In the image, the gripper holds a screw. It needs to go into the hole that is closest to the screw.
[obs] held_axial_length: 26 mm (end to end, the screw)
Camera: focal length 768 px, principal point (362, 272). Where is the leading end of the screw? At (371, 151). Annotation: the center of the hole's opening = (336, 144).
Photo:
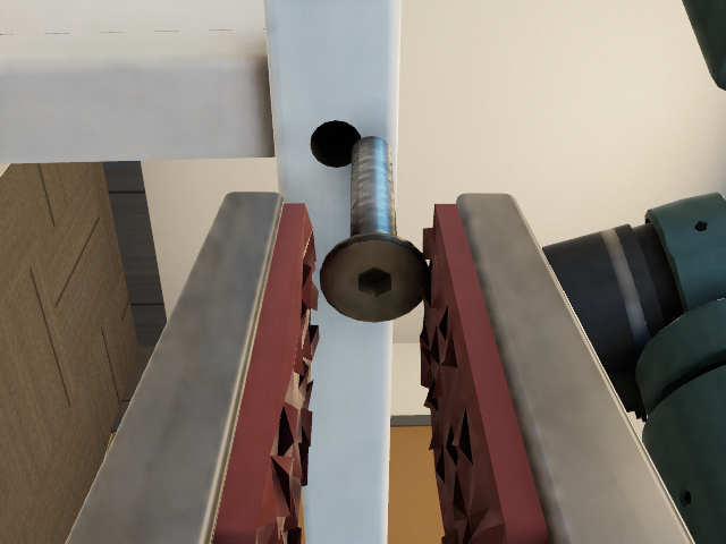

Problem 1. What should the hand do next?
Move the screw 4.2 mm left. Then push it straight in.
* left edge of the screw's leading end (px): (351, 152)
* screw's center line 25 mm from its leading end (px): (374, 277)
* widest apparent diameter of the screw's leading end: 39 px
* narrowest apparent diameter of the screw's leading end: 35 px
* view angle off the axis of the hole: 27°
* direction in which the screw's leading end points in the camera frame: [0.00, -0.60, 0.80]
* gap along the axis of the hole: 2.6 mm
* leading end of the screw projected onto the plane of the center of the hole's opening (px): (370, 141)
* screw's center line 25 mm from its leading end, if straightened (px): (381, 276)
